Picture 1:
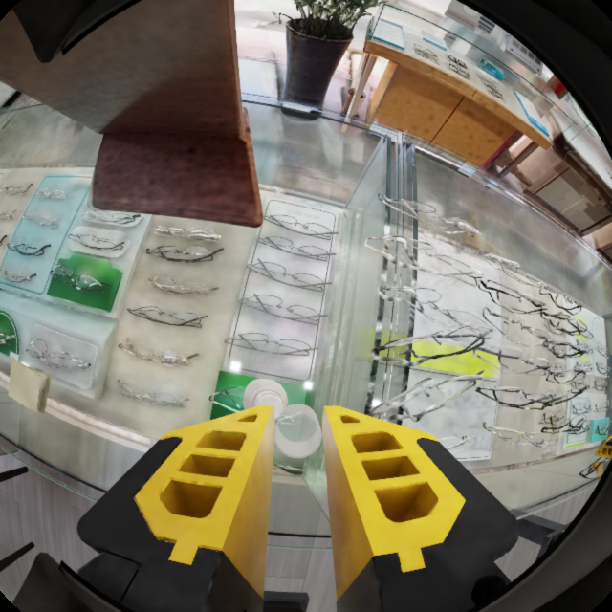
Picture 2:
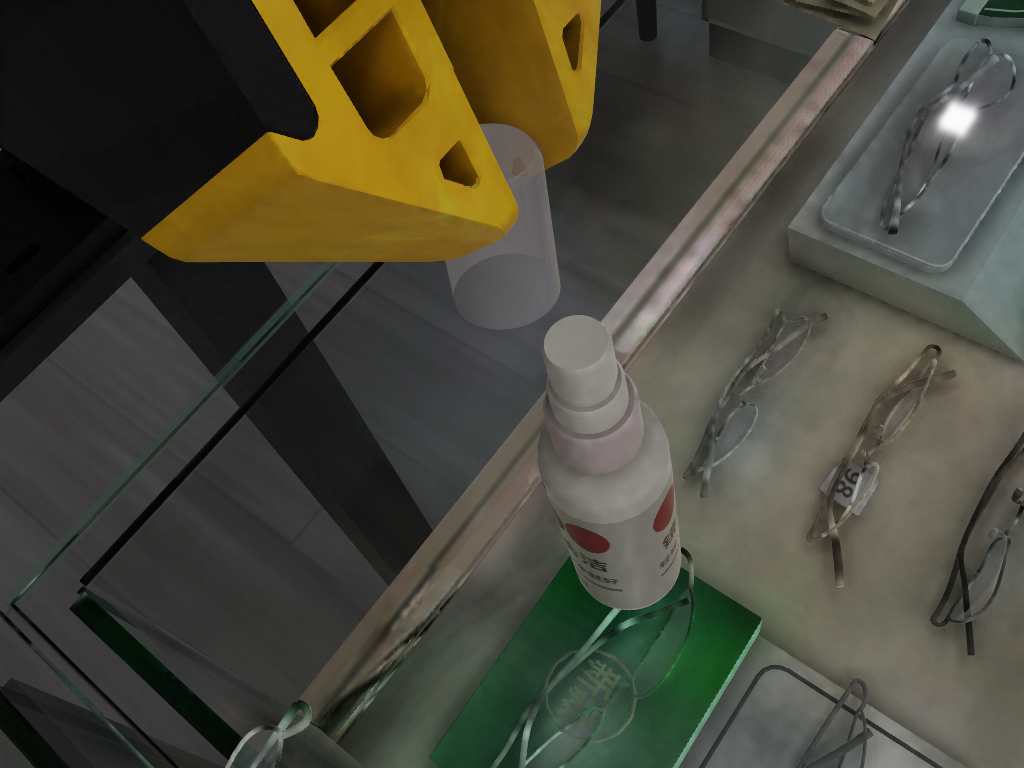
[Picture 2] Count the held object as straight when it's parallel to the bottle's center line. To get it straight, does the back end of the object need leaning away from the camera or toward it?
Toward the camera
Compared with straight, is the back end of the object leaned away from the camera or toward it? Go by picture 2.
Away from the camera
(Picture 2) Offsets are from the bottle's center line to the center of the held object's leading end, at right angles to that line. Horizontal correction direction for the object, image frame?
right
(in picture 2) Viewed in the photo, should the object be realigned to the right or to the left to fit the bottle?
Right
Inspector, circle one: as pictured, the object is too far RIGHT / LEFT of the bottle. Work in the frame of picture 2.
Left
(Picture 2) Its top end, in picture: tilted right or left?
right
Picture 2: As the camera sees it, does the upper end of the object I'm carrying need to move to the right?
No
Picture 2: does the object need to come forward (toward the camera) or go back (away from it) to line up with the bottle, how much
back, 5.2 mm
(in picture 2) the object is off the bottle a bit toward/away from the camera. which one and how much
toward, 5.2 mm
